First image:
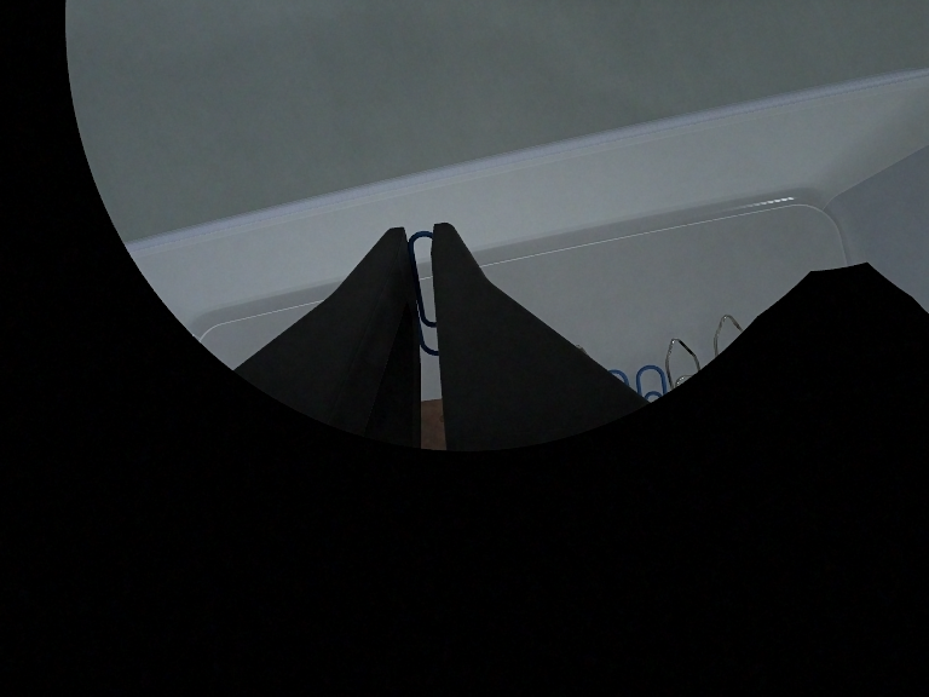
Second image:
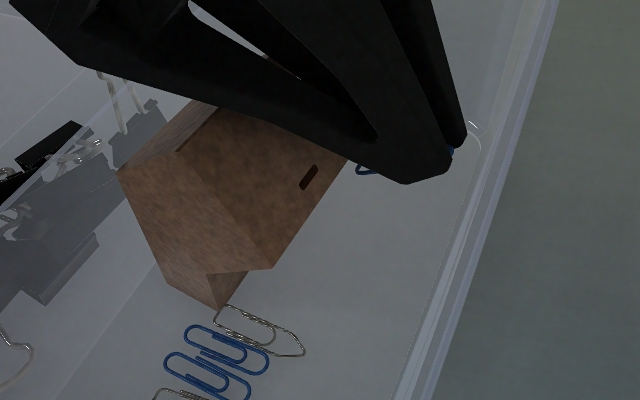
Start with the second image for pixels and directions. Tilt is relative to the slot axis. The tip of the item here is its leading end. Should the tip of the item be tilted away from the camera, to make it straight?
No
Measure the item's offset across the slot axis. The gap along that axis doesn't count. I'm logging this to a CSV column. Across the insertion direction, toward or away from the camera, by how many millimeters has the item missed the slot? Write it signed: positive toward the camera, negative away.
-0.6
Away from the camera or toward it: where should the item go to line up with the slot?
Toward it
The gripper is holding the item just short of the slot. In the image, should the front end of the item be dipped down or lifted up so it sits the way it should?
down
